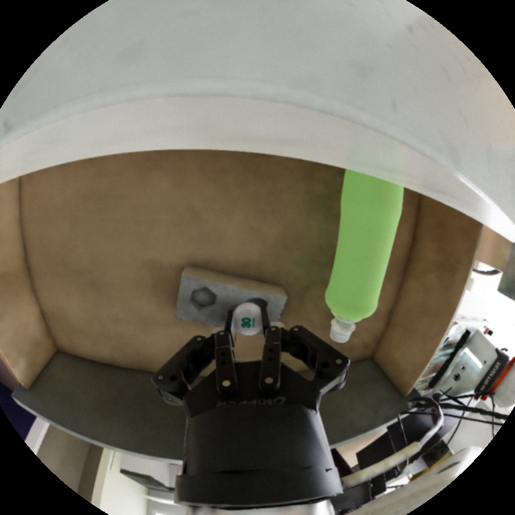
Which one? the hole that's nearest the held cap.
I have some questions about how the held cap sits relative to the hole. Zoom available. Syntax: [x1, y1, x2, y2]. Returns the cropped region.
[190, 270, 290, 370]
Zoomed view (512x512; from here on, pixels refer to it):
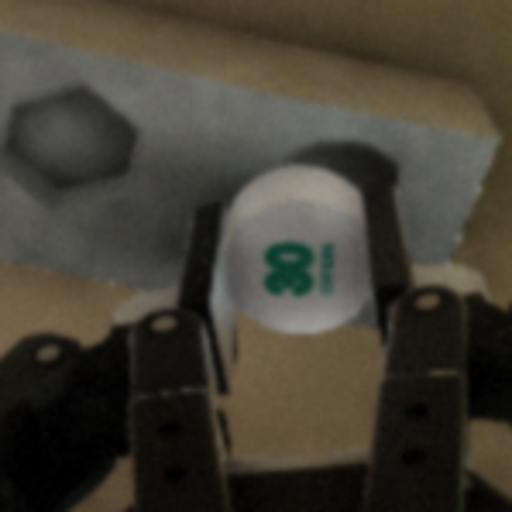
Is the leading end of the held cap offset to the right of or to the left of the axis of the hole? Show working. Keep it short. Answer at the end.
Leading end at (299, 232), hole at (332, 205)
Gap along the axis ≈ 5.0 mm
Pushed straight in, it lands at (297, 219)
Its miss has a component of 37.6 px to the left
Scale that way ≈ 4.84 px/mm
Offset = 37.6 / 4.84 = 7.8 mm
Final answer: Left
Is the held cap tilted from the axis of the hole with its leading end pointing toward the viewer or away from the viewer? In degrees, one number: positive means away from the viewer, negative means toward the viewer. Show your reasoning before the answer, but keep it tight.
If it were straight, the held cap would be seen about 35° from end-on
It's seen about 27° from end-on
Its back end leans 35 - 27 = 8° toward the viewer, so its leading end points away from the viewer
Final answer: 8
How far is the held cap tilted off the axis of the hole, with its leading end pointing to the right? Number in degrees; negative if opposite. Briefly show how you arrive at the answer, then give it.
Leading end at (299, 232)
10 mm back along its center line: (300, 255)
If it were straight, that would be at (305, 260)
The difference has a component of 3.4 px to the left
At about 5.14 px/mm, that's 3.4 / 5.14 = 0.7 mm
Its back end leans asin(0.7 / 10) = 4° that way, so its leading end points to the right
Final answer: 4
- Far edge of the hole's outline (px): (345, 264)
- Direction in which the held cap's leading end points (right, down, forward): [-0.06, -0.18, 0.98]
